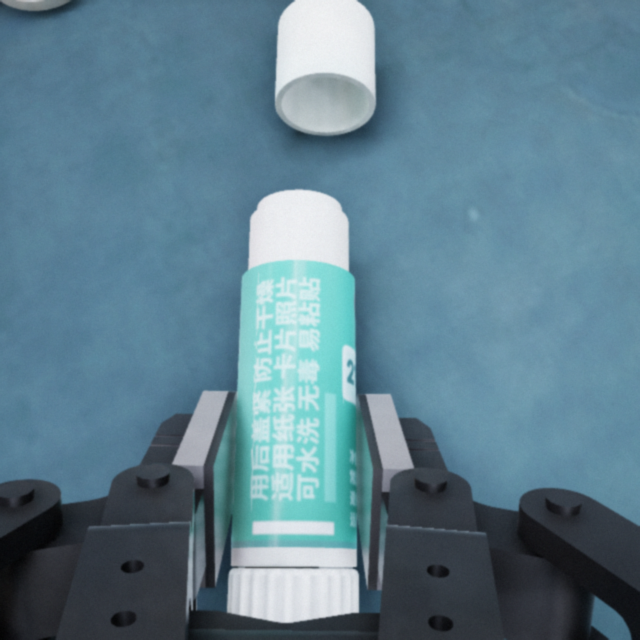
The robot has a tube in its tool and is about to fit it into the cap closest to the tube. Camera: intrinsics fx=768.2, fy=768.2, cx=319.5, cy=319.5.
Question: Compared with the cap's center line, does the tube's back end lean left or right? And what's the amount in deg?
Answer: right, 0.5°

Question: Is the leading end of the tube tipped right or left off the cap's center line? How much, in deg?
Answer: left, 0.5°

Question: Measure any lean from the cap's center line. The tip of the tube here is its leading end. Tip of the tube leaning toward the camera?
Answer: Yes

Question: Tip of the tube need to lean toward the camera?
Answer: No
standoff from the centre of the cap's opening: 35.3 mm
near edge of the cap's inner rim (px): (326, 77)
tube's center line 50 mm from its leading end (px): (296, 436)

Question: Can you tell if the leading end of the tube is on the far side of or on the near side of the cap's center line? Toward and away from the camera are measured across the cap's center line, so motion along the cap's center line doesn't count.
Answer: near side
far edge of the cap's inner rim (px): (324, 132)
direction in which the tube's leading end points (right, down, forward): [0.01, -0.95, 0.31]
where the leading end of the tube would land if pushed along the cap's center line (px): (303, 78)
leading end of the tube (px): (299, 209)
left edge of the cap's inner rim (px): (281, 105)
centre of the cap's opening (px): (325, 106)
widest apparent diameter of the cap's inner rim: 86 px
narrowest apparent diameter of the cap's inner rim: 54 px
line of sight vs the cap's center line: 52.7°
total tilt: 3.7°
